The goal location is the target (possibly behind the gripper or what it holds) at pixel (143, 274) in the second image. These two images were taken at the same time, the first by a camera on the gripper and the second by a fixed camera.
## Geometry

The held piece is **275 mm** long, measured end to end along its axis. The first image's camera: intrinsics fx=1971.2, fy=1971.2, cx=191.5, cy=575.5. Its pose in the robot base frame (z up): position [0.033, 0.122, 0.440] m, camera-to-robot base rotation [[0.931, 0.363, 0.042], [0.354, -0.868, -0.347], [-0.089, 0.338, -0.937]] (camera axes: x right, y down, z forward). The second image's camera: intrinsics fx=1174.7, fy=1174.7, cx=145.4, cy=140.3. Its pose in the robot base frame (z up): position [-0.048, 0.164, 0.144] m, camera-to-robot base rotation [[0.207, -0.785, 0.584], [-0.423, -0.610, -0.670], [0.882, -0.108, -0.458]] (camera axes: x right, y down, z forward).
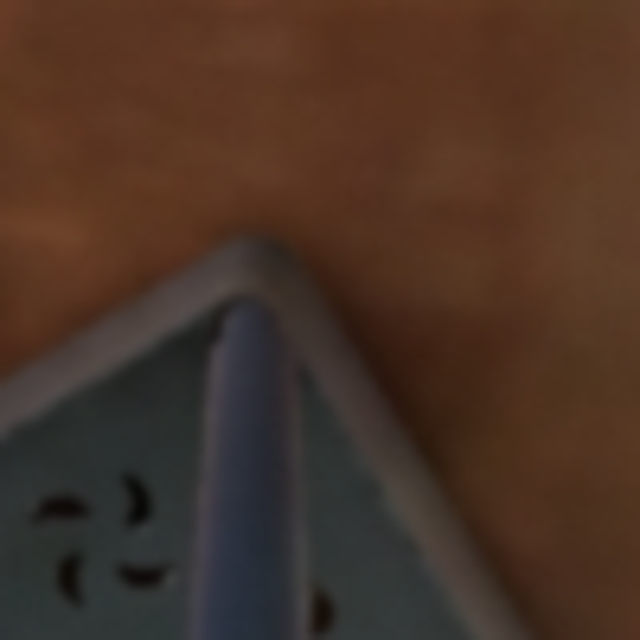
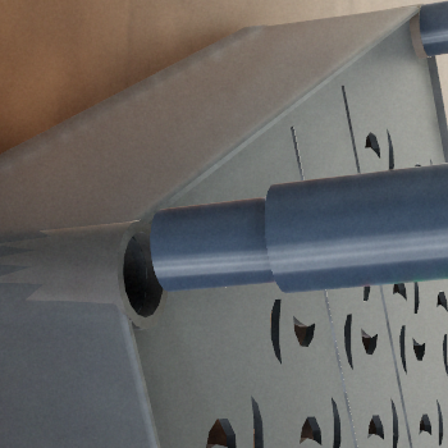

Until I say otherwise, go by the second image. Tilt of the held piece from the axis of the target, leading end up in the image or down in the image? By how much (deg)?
down, 2°

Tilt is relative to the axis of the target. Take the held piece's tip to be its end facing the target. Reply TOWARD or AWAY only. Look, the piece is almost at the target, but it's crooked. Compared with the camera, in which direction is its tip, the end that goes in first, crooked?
TOWARD

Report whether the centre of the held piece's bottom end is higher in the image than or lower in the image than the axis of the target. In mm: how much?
higher, 3.4 mm

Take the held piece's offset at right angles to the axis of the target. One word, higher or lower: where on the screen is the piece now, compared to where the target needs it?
higher

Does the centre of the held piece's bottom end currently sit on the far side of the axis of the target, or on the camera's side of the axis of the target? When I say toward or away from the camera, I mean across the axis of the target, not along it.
camera's side

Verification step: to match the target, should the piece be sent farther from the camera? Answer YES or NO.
YES
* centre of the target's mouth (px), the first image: x=240, y=335
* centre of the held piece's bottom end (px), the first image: x=254, y=332
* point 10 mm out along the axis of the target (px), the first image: x=236, y=347
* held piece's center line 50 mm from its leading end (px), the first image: x=252, y=425
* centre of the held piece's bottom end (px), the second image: x=165, y=250
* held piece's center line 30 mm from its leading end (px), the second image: x=361, y=229
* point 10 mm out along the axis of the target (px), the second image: x=202, y=270
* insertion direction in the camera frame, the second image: [-0.88, 0.11, 0.46]
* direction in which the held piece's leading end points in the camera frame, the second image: [-0.92, 0.13, 0.36]
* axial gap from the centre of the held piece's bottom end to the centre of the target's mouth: 4.5 mm
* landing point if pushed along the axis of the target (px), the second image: x=139, y=252
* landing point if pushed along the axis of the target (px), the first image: x=255, y=327

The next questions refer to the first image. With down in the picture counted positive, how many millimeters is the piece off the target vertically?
-1.6 mm

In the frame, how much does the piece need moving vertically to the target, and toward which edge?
1.6 mm, toward the bottom edge

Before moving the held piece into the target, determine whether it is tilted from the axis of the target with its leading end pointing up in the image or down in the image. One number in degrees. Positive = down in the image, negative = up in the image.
-6

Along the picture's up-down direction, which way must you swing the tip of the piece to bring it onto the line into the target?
Downward
